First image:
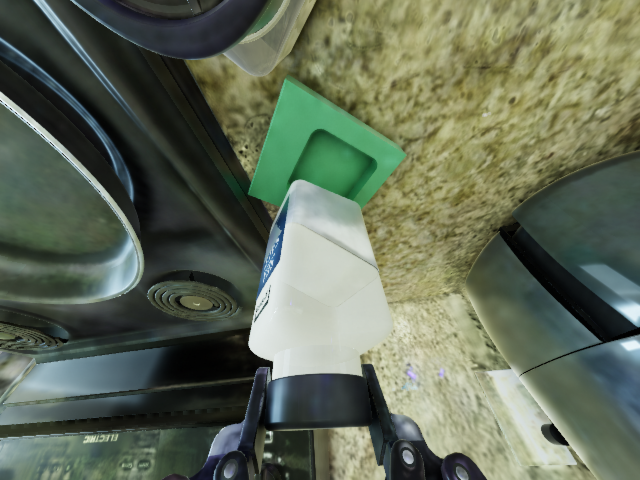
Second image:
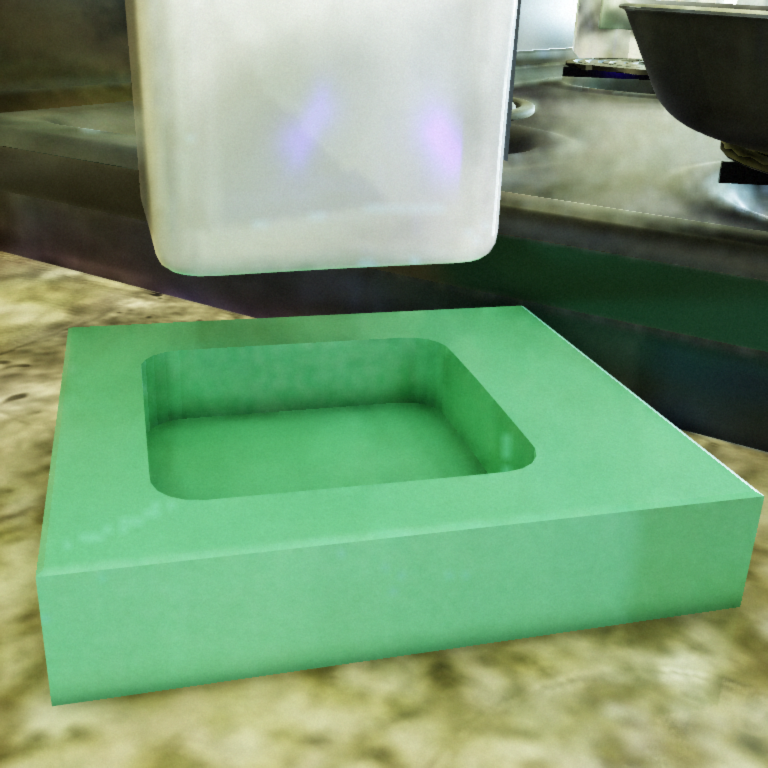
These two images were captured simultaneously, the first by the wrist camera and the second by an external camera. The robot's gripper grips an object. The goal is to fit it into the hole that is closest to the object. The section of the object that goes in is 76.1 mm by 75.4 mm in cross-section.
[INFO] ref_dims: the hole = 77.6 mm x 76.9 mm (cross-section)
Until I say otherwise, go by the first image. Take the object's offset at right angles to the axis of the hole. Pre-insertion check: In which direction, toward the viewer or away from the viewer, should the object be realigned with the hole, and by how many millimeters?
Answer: Toward the viewer, 28.0 mm
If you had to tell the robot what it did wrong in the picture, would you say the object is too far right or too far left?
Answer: I'd say it's too far left.
